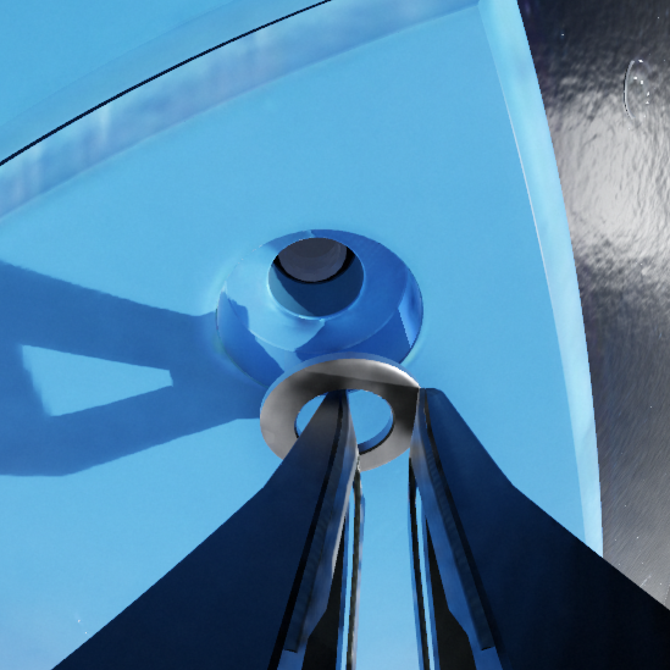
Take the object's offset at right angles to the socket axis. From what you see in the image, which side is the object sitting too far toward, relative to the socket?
The right
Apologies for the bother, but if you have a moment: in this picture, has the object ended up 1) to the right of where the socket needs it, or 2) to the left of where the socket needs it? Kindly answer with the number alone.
1
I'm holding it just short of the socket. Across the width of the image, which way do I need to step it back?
To the left.
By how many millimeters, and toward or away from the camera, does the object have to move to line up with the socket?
9.2 mm toward the camera.
